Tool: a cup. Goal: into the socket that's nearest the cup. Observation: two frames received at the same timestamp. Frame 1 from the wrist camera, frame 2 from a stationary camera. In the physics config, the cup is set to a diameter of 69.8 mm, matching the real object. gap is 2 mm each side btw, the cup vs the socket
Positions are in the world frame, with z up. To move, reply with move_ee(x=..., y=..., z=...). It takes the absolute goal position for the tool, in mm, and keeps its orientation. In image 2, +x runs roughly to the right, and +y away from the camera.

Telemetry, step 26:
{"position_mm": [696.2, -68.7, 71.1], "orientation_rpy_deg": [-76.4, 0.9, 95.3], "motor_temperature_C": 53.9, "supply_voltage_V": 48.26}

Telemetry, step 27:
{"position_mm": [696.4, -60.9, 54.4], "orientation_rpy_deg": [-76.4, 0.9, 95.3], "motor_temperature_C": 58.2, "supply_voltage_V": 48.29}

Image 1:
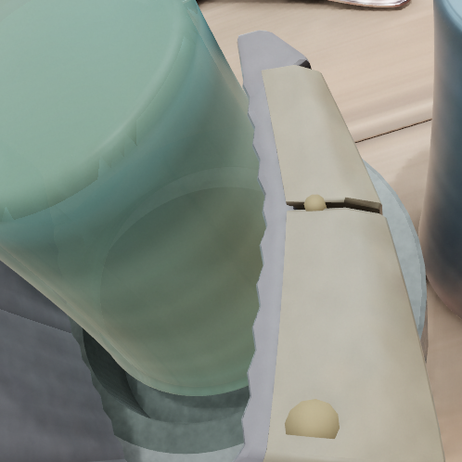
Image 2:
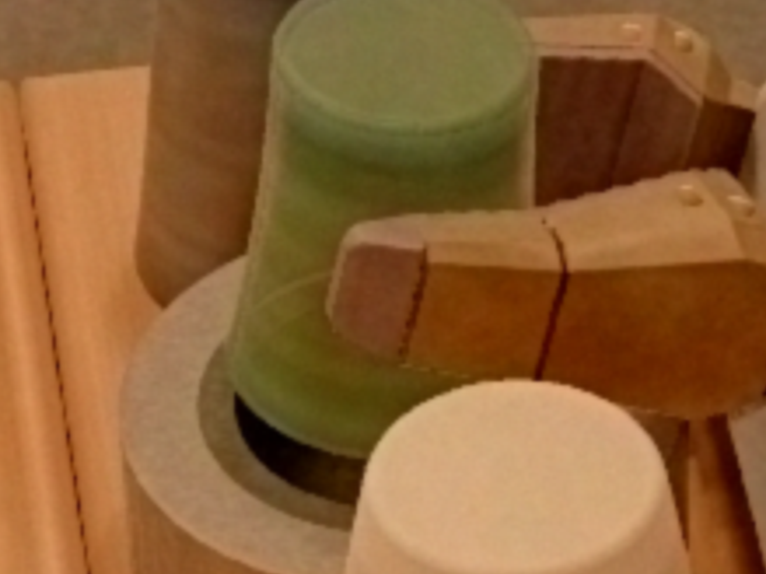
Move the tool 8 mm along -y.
move_ee(x=696.4, y=-68.9, z=54.4)
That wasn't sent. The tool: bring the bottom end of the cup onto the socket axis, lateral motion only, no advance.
move_ee(x=700.0, y=-66.2, z=54.4)
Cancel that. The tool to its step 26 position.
move_ee(x=696.2, y=-68.7, z=71.1)
